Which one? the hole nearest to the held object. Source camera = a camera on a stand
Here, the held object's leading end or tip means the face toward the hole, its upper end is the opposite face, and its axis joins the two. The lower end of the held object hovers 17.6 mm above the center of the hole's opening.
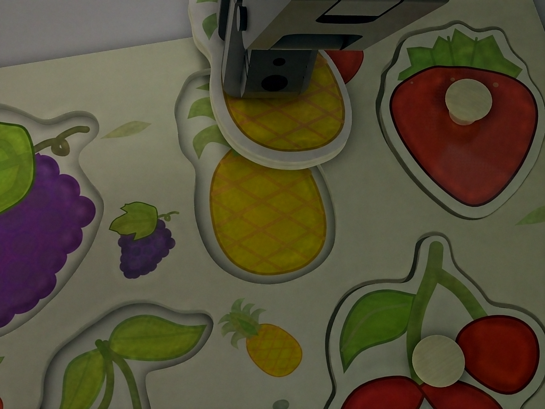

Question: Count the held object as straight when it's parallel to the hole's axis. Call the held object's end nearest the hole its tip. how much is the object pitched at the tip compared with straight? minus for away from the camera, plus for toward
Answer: +8°

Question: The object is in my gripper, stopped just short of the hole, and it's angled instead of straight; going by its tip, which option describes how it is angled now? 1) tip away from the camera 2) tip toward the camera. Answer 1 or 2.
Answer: 2

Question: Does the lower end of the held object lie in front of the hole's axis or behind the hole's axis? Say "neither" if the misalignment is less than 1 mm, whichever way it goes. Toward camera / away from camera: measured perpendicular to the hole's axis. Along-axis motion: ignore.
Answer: behind

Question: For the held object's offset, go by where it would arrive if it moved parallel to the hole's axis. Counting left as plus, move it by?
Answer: 3 mm

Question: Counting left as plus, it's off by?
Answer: -3 mm

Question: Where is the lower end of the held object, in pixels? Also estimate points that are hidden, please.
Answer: (271, 66)

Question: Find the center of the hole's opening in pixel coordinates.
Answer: (254, 166)

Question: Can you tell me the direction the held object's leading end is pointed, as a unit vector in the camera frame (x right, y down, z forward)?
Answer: [-0.16, 0.52, 0.84]

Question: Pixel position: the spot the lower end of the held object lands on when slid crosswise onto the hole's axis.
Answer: (255, 137)

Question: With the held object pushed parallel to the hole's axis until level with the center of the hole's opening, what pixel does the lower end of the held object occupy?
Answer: (269, 98)
